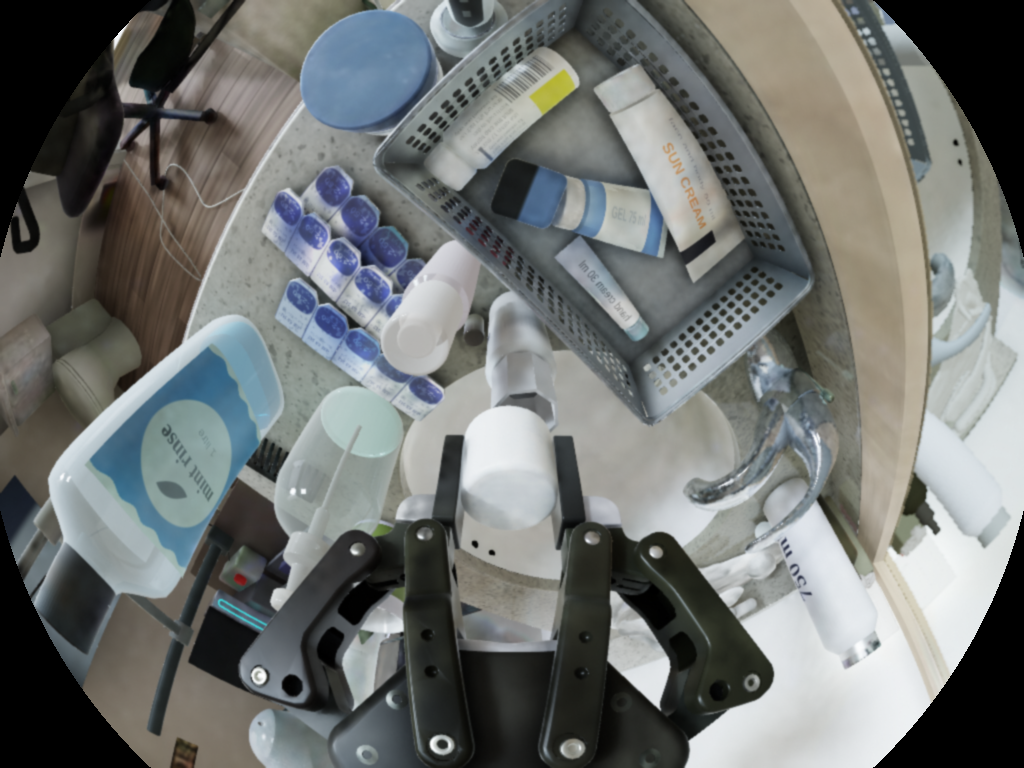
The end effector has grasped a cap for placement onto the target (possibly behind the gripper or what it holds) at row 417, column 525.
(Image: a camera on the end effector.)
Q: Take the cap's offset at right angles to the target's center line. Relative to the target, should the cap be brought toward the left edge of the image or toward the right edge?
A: It should be brought toward the right edge.

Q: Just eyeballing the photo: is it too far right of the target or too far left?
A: It's too far left.

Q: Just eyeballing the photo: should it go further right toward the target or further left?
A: It should go further right.

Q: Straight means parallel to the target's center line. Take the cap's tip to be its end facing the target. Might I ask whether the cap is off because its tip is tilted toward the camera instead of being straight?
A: No

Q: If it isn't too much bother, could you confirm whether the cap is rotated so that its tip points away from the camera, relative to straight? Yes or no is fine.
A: Yes

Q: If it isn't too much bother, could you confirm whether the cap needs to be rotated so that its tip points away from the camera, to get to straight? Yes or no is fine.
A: No

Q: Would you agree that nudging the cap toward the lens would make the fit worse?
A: No

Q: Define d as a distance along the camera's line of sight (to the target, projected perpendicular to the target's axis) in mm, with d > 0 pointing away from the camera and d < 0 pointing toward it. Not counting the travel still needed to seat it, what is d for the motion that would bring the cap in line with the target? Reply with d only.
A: -5.3
